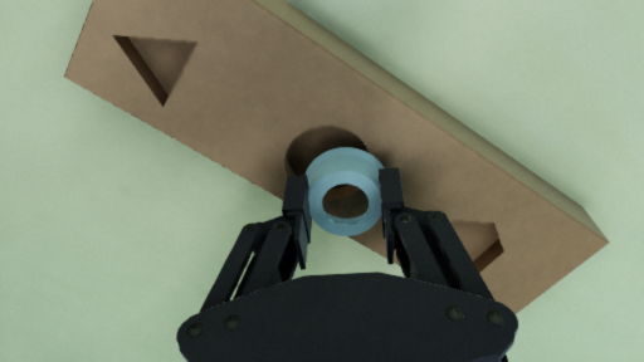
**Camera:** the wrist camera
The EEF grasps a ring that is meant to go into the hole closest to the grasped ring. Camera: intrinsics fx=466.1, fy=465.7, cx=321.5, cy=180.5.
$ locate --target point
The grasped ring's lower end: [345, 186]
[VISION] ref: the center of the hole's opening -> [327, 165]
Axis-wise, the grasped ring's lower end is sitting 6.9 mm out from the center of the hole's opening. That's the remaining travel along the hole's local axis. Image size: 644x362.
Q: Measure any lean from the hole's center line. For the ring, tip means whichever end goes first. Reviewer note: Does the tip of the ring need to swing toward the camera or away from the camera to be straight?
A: The tip needs to swing 5.2° toward the camera.
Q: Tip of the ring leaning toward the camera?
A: No
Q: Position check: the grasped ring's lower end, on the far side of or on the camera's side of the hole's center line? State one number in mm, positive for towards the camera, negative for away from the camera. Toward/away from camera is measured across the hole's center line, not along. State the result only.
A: -6.2
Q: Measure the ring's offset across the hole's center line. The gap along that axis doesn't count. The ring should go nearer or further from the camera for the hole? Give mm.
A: Nearer, 6.2 mm.
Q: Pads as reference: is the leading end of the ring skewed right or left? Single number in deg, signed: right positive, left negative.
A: -0.2
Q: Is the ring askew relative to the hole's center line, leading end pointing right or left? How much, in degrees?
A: 1.2 degrees right
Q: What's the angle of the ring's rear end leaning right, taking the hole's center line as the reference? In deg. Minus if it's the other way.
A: -1.2
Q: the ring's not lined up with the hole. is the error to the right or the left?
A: to the right
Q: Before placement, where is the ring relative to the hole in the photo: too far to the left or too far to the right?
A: It's too far to the right.
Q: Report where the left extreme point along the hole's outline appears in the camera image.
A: [284, 164]
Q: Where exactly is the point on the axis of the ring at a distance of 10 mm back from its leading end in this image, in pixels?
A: [345, 197]
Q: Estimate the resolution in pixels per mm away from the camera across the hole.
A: 2.1
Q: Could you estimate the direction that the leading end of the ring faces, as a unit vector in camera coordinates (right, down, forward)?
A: [0.06, -0.44, 0.90]
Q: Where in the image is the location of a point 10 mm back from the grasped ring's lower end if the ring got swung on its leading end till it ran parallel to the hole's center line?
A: [346, 199]
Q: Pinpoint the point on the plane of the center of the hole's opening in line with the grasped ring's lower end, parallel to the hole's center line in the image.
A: [345, 178]
